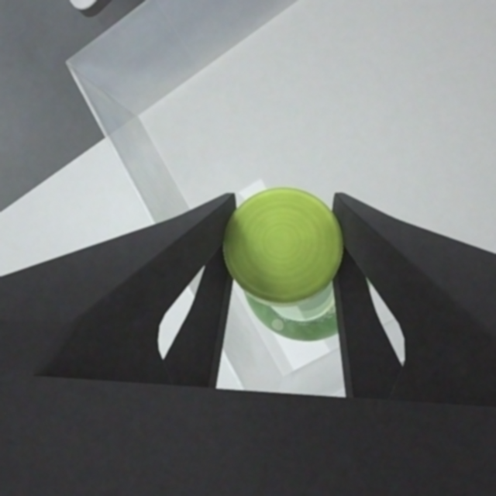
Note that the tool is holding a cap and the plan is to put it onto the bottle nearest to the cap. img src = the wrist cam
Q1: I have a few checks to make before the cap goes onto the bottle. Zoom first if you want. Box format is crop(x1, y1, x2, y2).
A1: crop(200, 140, 420, 360)
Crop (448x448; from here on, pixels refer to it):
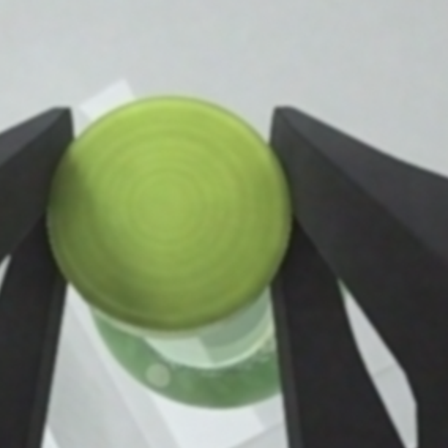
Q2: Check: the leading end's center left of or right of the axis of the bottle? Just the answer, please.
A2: Left
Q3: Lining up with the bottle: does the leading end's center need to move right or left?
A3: Right
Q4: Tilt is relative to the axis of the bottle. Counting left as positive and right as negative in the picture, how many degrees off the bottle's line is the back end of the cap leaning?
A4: -4.9°
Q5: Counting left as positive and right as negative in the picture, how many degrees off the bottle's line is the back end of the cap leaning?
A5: -4.9°
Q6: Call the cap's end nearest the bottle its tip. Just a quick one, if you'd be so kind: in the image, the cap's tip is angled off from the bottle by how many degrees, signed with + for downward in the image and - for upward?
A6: +11.3°
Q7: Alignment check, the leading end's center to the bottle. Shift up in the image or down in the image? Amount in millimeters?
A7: Down, 10 mm
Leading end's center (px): (168, 227)
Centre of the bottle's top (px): (200, 290)
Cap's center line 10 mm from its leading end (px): (166, 209)
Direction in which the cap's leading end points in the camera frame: [0.12, 0.23, 0.96]
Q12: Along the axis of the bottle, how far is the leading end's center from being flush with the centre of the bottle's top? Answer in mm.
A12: Unclear from nearly end-on: roughly 24 to 37 mm. A side view would help.
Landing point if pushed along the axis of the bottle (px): (185, 231)
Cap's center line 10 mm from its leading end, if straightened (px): (159, 225)
